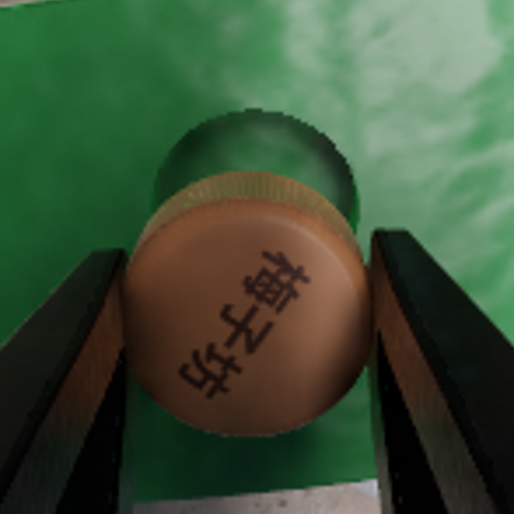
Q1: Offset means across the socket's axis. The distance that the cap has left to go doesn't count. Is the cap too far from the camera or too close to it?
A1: Too far from the camera, by 2.3 mm.

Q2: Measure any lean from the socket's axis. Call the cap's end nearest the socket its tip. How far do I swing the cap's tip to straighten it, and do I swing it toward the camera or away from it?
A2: 4°, toward the camera

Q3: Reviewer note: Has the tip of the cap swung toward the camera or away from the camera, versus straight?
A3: The tip has swung 4° away from the camera.
